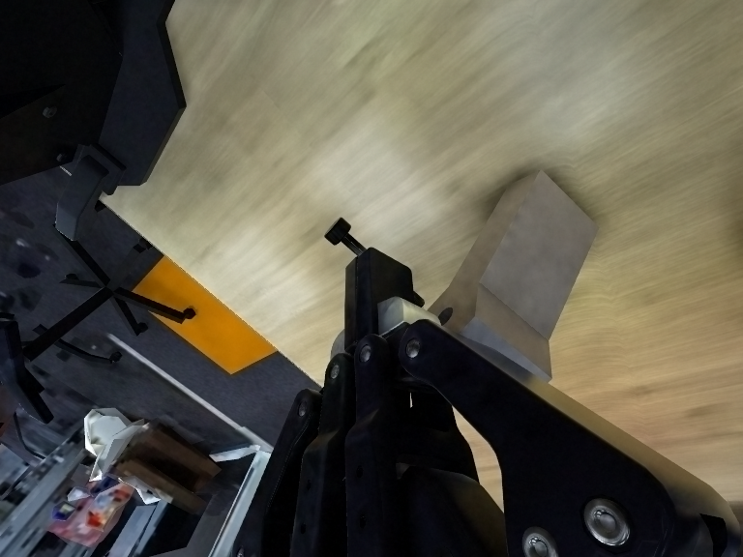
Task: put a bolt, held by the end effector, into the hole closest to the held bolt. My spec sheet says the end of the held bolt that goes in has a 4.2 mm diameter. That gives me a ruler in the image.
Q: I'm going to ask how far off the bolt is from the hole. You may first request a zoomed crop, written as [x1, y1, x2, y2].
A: [380, 250, 480, 350]
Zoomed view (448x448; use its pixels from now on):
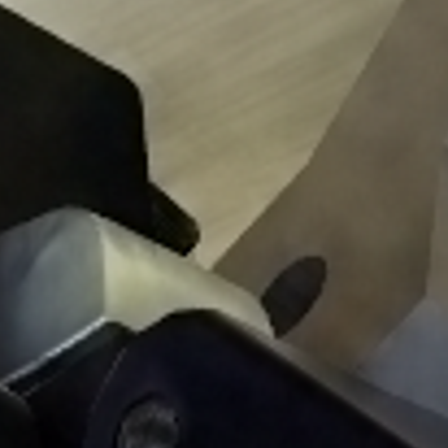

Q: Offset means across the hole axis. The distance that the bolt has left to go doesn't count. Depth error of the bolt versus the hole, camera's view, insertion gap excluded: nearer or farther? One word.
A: farther

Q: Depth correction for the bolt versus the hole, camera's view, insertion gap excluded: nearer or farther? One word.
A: nearer

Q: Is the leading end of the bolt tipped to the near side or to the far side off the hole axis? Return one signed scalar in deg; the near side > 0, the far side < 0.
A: -2

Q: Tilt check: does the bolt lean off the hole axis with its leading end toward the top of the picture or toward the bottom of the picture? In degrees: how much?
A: 3° down

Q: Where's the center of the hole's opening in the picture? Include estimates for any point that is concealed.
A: (288, 298)

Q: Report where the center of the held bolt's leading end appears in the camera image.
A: (187, 244)

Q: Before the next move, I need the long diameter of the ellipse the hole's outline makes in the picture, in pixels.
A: 106

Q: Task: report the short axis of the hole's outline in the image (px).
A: 47

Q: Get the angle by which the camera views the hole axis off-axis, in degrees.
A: 64

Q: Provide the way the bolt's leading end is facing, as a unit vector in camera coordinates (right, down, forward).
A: [0.73, 0.63, 0.26]

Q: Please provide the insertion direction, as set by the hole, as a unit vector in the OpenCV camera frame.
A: [0.77, 0.60, 0.23]

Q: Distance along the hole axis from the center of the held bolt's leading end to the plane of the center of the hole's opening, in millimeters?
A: 8.4 mm

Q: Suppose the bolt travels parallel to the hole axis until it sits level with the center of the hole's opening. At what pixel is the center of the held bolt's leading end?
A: (256, 299)

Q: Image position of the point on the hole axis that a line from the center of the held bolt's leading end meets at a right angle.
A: (217, 242)

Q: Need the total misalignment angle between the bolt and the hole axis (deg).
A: 3

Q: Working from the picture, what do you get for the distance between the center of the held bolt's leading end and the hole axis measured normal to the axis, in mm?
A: 5.2
